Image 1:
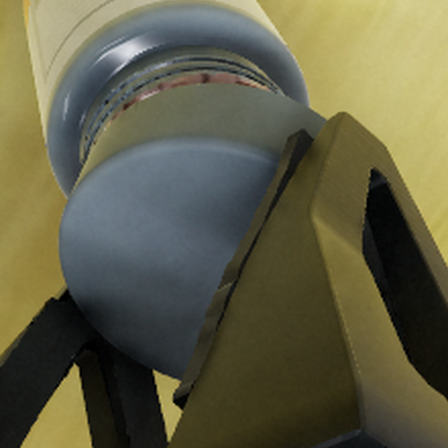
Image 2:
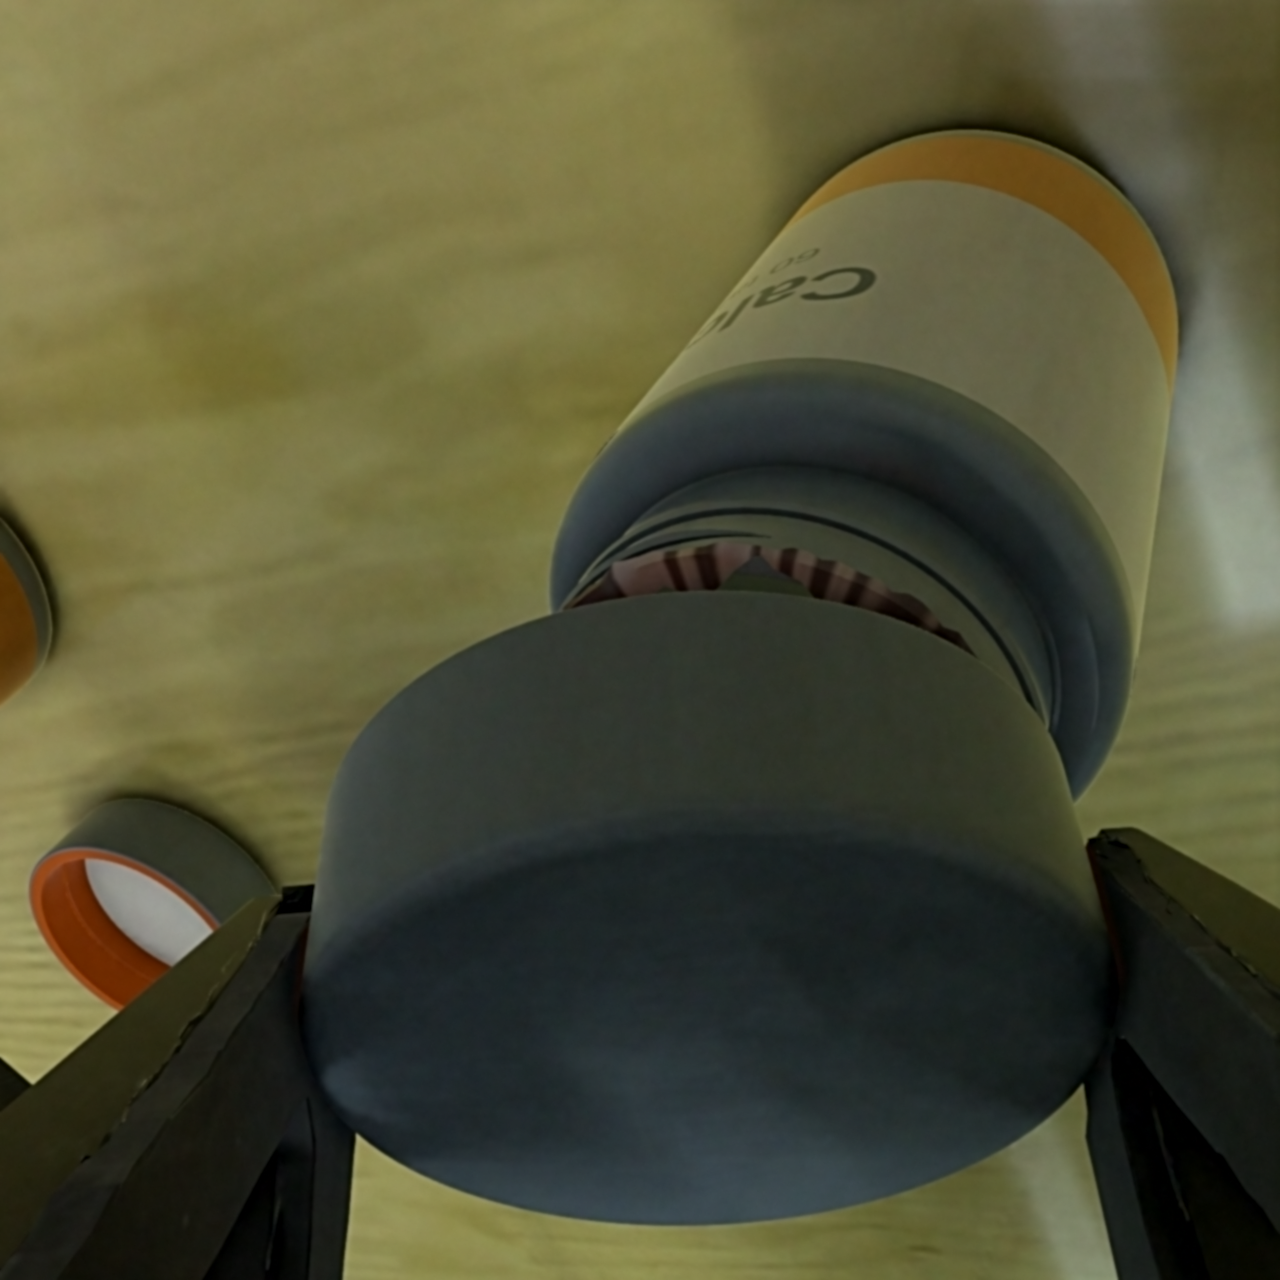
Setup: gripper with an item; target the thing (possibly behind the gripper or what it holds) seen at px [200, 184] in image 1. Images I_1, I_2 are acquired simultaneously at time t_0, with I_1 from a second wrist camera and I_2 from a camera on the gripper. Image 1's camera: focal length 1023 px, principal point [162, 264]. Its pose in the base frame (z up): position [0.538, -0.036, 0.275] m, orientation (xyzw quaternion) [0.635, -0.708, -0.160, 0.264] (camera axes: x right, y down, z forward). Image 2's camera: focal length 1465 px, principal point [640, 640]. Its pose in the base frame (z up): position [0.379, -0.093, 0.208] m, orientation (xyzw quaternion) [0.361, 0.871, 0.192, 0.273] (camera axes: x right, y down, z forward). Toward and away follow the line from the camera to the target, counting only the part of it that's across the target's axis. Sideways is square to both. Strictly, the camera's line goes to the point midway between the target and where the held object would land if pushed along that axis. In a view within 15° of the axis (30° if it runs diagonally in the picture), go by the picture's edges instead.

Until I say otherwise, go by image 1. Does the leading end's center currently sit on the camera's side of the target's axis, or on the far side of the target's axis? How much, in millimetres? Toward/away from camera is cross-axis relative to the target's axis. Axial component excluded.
Far side, 1.2 mm
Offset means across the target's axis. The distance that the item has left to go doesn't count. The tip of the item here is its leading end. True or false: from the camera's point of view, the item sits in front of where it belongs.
False
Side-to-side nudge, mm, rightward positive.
-2.6 mm
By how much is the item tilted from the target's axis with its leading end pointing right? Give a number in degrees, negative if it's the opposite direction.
24
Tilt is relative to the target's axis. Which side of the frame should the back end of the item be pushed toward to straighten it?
Right
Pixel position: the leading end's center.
[230, 217]
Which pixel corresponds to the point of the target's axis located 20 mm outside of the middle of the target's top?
[225, 247]
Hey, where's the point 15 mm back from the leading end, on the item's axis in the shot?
[212, 274]
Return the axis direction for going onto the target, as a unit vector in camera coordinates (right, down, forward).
[-0.17, -0.56, 0.81]
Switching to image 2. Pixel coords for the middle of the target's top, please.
[765, 781]
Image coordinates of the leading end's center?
[695, 851]
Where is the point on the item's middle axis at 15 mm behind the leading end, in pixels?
[707, 1048]
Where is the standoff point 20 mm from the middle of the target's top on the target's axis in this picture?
[682, 968]
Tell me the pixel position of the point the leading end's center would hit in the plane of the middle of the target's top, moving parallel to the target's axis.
[741, 755]
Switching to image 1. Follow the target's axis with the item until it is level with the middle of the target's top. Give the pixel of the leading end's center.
[215, 183]
